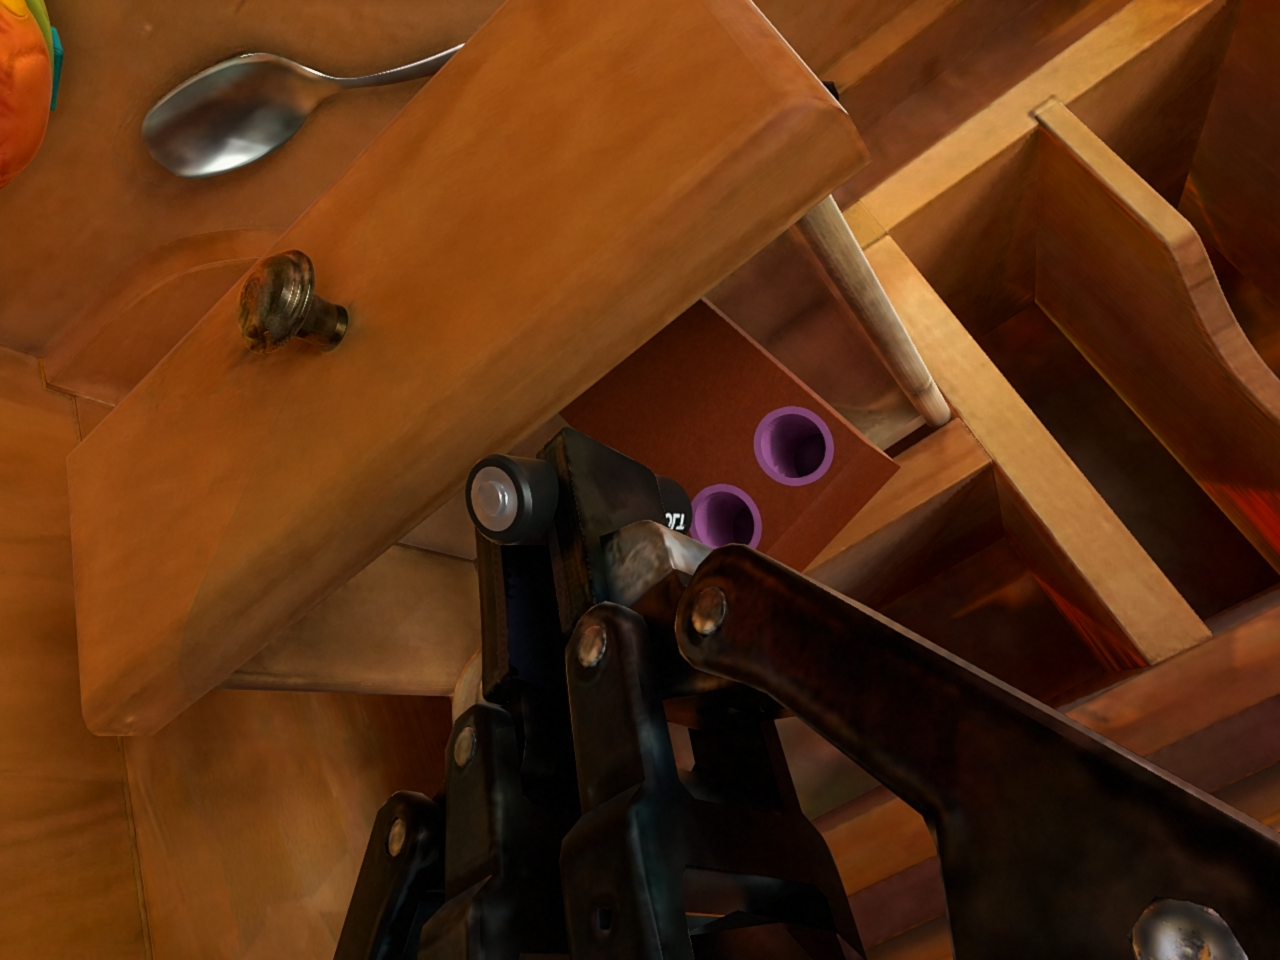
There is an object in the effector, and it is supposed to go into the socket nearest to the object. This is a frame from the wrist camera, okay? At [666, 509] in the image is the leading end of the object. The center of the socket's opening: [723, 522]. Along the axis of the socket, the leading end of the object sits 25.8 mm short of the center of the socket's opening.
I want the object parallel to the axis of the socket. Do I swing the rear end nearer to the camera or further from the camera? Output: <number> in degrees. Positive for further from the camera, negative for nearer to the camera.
-1.3
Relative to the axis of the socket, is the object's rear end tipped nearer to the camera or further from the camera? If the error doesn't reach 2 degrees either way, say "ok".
ok
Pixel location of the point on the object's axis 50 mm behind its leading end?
[484, 501]
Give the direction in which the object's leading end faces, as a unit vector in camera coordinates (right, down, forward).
[0.57, 0.05, 0.82]
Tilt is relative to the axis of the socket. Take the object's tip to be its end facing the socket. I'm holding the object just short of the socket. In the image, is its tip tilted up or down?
Up
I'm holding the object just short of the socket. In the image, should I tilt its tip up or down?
Down
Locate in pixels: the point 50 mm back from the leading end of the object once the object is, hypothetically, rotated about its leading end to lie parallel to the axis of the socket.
[497, 465]
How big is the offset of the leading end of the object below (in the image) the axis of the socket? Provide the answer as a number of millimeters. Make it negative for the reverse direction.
0
